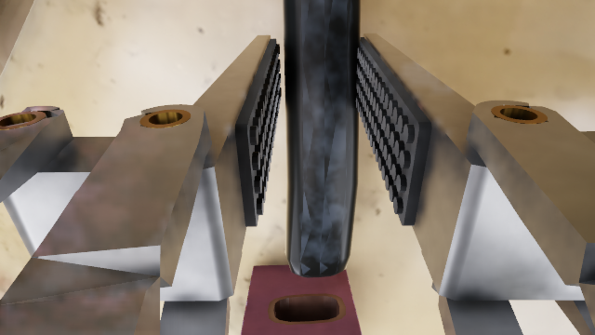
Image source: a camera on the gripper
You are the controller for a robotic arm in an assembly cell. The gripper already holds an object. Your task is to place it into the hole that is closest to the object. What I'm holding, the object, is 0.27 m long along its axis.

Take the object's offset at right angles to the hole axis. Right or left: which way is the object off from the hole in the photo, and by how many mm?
Right, 4.6 mm

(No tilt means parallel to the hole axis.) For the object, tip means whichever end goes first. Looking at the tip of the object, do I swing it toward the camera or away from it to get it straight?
Toward

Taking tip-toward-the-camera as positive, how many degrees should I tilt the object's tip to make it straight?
5 degrees

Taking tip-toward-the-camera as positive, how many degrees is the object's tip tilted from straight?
-5 degrees

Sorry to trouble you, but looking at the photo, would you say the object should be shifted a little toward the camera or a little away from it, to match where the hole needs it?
toward

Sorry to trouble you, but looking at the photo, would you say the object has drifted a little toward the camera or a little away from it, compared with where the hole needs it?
away

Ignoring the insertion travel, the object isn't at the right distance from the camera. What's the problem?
It's too far from the camera.
